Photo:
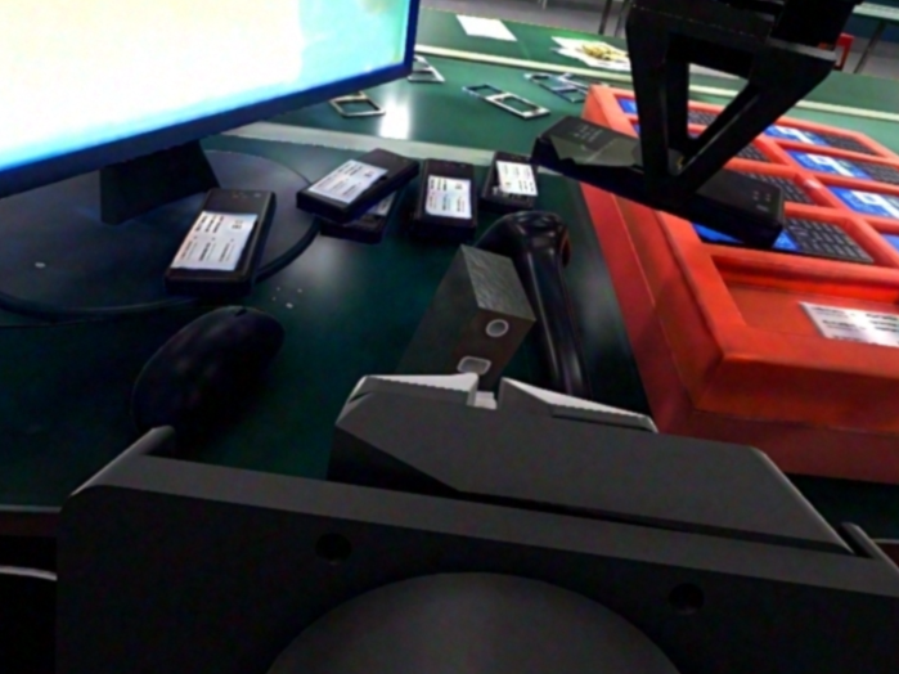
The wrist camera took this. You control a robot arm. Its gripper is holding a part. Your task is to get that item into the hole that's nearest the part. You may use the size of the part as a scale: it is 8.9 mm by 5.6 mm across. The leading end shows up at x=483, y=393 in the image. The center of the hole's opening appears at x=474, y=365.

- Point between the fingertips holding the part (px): x=485, y=395
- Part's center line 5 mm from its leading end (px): x=482, y=402
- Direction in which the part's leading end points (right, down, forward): [0.03, -0.32, 0.95]
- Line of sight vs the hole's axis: 49°
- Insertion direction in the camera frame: [-0.20, -0.55, 0.81]
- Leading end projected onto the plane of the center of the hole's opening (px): x=473, y=354
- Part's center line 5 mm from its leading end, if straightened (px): x=486, y=405
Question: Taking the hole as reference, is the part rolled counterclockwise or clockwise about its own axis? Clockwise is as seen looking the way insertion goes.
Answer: Counterclockwise
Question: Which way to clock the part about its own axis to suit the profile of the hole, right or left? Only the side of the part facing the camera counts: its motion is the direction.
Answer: Right
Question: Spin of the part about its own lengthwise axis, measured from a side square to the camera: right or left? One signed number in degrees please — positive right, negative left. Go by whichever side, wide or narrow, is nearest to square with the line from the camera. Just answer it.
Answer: 0
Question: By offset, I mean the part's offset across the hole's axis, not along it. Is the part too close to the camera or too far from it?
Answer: Too close
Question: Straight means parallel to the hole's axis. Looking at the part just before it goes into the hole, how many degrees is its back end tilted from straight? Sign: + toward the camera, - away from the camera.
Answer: +18°
